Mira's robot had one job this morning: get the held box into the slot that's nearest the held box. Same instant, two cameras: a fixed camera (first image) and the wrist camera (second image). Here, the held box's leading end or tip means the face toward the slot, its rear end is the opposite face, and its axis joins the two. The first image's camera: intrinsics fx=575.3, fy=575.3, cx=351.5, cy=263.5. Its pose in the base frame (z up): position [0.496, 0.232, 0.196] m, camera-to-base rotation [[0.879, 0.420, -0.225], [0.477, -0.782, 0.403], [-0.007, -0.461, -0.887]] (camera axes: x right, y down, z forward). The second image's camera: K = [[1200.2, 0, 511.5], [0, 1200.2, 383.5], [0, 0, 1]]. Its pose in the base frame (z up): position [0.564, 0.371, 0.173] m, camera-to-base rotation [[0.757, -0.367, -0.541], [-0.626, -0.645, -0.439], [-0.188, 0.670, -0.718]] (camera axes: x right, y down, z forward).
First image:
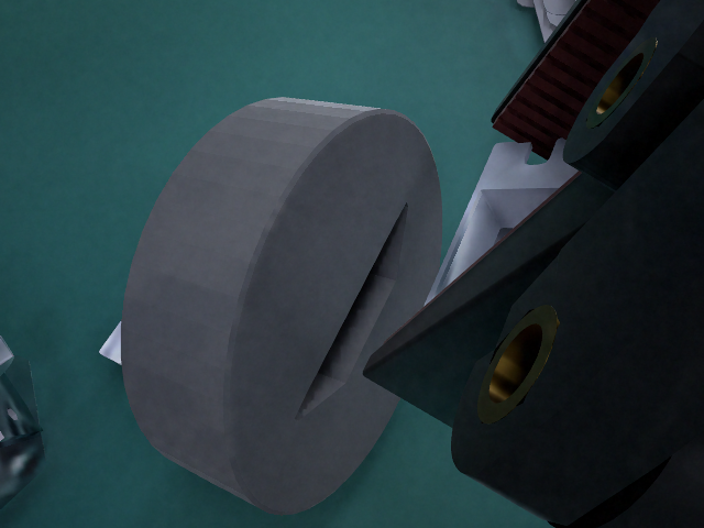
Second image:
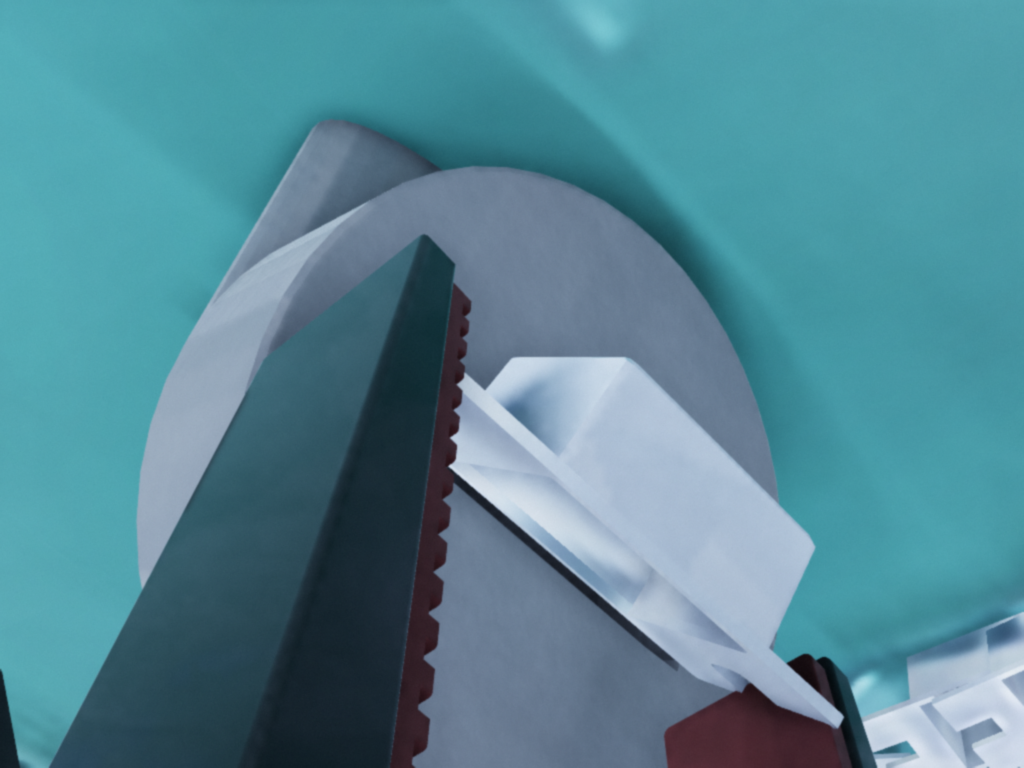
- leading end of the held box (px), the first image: [461, 260]
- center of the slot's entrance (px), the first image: [363, 315]
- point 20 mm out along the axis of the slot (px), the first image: [437, 338]
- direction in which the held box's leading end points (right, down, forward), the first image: [-0.79, -0.09, 0.61]
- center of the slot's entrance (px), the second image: [560, 509]
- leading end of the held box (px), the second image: [563, 492]
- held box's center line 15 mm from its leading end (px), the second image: [643, 499]
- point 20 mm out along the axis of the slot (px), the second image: [664, 493]
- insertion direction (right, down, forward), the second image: [-0.64, 0.18, 0.75]
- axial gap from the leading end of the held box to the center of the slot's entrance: 22 mm
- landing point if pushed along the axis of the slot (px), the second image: [453, 510]
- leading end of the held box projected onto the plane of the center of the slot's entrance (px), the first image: [378, 241]

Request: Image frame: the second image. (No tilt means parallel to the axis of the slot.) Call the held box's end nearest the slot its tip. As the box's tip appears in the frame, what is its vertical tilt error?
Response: Tip tilted up

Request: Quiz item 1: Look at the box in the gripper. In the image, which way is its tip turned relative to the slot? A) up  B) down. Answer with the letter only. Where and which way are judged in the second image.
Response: A

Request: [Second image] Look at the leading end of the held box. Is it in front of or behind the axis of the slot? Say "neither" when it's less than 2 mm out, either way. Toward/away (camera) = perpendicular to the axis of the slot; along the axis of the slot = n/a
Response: in front

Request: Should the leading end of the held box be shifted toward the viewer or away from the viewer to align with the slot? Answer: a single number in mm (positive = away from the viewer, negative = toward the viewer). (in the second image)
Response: 19

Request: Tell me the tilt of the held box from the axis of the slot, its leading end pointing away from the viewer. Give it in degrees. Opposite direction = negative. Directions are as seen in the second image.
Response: 9

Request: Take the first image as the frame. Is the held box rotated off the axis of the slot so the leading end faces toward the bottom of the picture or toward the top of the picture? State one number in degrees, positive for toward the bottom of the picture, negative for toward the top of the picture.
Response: 6
